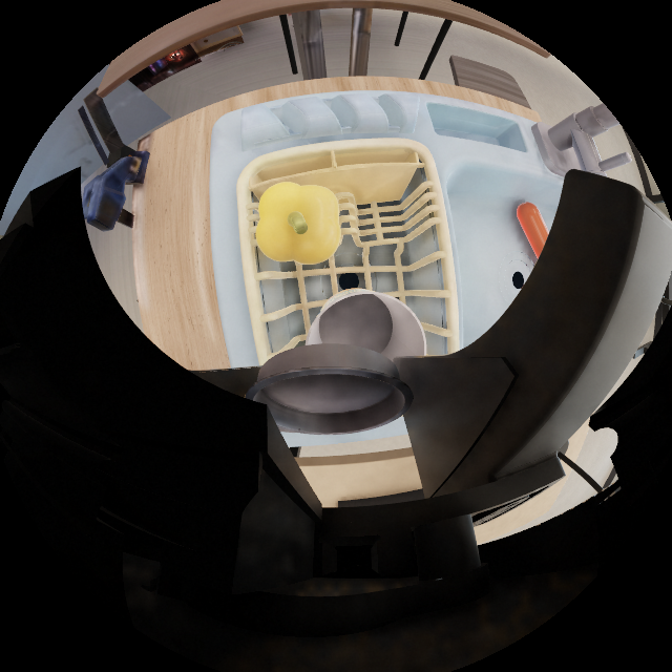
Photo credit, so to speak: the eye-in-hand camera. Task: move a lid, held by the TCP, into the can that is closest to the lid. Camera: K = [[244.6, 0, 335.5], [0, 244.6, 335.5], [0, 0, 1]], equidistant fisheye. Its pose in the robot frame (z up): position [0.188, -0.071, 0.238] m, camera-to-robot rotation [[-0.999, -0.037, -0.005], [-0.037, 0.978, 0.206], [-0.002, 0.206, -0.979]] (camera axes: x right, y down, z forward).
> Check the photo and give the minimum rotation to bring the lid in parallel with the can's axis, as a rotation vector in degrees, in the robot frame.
[39, 3, 0]
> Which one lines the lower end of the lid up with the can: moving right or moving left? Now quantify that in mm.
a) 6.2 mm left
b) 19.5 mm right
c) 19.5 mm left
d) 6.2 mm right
b
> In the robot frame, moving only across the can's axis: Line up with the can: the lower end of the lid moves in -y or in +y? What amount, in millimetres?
8.2 mm -y
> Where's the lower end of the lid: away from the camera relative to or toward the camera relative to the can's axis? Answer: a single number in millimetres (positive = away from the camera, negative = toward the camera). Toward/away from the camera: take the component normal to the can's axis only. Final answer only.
4.5
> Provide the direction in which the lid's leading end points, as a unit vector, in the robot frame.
[0.05, -0.62, -0.78]
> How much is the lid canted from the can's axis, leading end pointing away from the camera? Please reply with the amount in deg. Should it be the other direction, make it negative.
-39
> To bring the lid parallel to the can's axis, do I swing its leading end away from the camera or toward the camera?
Away
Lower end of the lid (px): (328, 386)
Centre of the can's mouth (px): (367, 354)
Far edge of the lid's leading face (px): (340, 411)
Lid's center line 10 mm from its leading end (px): (329, 408)
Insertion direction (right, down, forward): [0.00, -0.21, 0.98]
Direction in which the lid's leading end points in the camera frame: [-0.03, -0.77, 0.63]
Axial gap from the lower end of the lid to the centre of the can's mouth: 21.4 mm
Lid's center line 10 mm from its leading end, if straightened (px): (327, 396)
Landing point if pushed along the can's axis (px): (330, 369)
